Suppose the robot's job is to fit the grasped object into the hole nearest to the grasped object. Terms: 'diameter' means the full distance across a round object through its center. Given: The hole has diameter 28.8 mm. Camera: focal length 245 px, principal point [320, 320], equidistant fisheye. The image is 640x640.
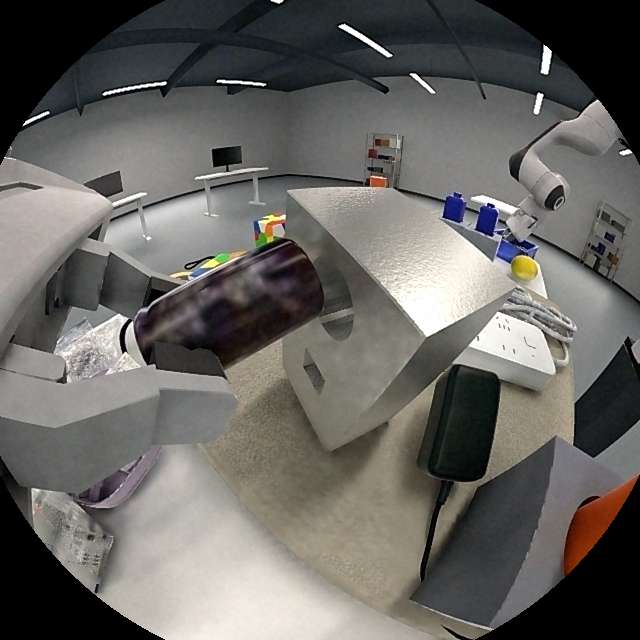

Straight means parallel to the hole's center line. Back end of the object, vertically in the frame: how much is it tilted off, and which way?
12°, down
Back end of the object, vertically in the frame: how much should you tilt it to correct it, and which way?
12°, up
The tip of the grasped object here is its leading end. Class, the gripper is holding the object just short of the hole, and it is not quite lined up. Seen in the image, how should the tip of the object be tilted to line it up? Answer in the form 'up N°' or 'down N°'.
down 12°
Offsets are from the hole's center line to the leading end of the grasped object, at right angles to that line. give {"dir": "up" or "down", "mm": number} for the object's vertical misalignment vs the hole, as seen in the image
{"dir": "up", "mm": 9}
